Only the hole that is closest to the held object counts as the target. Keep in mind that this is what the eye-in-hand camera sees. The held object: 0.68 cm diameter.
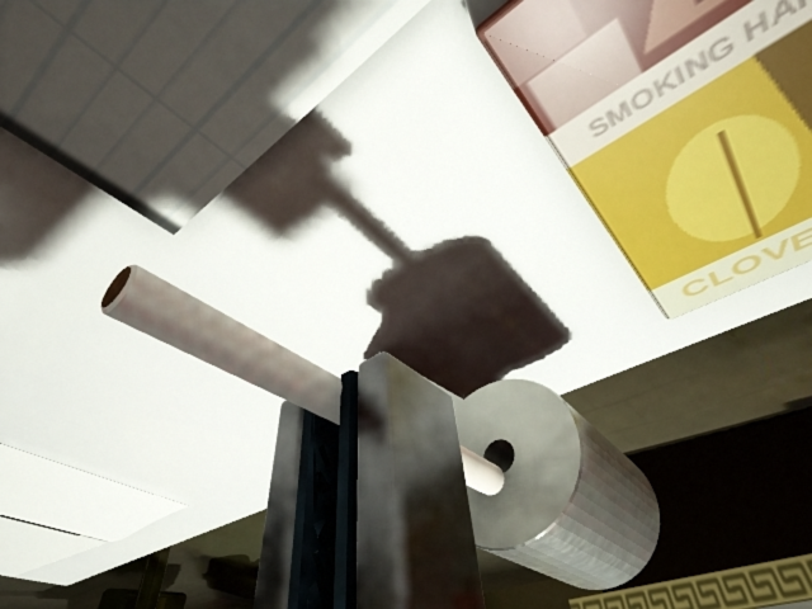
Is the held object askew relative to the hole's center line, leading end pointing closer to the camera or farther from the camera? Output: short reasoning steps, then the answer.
If it were straight, the held object would be seen about 35° from end-on
It's seen about 33° from end-on
Its rear end leans 35 - 33 = 2° closer to the camera, so its leading end points farther from the camera
Answer: Farther
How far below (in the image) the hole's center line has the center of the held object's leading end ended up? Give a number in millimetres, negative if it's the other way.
5.5
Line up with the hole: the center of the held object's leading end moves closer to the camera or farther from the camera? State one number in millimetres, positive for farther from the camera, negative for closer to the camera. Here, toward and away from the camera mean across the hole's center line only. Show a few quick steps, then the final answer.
Leading end at (491,480), hole at (498,456)
Gap along the axis ≈ 5.7 mm
Pushed straight in, it lands at (504,487)
Its miss has a component of 19.2 px closer to the camera
Scale that way ≈ 3.63 px/mm
Offset = 19.2 / 3.63 = 5.3 mm
Answer: 5.3
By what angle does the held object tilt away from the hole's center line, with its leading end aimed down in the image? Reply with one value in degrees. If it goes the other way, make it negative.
-1
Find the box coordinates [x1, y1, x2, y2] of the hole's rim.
[483, 439, 514, 474]
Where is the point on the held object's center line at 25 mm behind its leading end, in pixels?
(428,447)
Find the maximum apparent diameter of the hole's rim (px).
36
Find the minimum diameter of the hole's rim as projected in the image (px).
30
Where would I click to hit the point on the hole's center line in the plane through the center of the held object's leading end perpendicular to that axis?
(486,449)
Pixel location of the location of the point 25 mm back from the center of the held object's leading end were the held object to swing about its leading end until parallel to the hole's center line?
(426,443)
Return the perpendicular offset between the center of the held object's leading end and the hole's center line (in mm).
7.6
